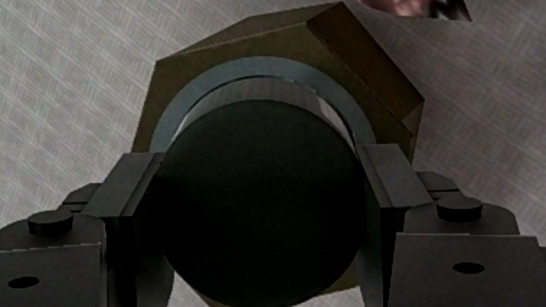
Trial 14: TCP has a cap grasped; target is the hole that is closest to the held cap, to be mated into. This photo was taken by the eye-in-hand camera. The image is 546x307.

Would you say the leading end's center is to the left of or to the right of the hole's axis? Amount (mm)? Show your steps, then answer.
Leading end at (262, 169), hole at (263, 173)
Gap along the axis ≈ 15.2 mm
Pushed straight in, it lands at (265, 154)
Its miss has a component of 1.9 px right
Scale that way ≈ 5.53 px/mm
Offset = 1.9 / 5.53 = 0.3 mm
Final answer: Right, 0.3 mm
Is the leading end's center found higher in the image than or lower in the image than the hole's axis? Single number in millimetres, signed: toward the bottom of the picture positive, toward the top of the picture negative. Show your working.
Leading end at (262, 169), hole at (263, 173)
Gap along the axis ≈ 15.2 mm
Pushed straight in, it lands at (265, 154)
Its miss has a component of 18.5 px toward the top of the picture
Scale that way ≈ 5.51 px/mm
Offset = 18.5 / 5.51 = 3.4 mm
Final answer: -3.4
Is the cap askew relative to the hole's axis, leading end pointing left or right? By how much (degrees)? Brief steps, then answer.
Leading end at (262, 169)
20 mm back along its center line: (260, 202)
If it were straight, that would be at (257, 193)
The difference has a component of 2.5 px right
At about 6.97 px/mm, that's 2.5 / 6.97 = 0.4 mm
Its back end leans asin(0.4 / 20) = 1° that way, so its leading end points left
Final answer: Left, 1 degree
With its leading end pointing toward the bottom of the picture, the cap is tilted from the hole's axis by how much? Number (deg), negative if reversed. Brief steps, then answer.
Leading end at (262, 169)
20 mm back along its center line: (260, 202)
If it were straight, that would be at (257, 193)
The difference has a component of 9.5 px toward the bottom of the picture
At about 6.94 px/mm, that's 9.5 / 6.94 = 1.4 mm
Its back end leans asin(1.4 / 20) = 4° that way, so its leading end points toward the top of the picture
Final answer: -4
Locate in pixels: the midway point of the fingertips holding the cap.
(261, 223)
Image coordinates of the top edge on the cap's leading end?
(262, 76)
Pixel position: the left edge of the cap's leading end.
(169, 168)
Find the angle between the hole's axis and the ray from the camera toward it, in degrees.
10 degrees
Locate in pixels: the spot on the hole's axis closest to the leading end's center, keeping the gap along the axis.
(260, 189)
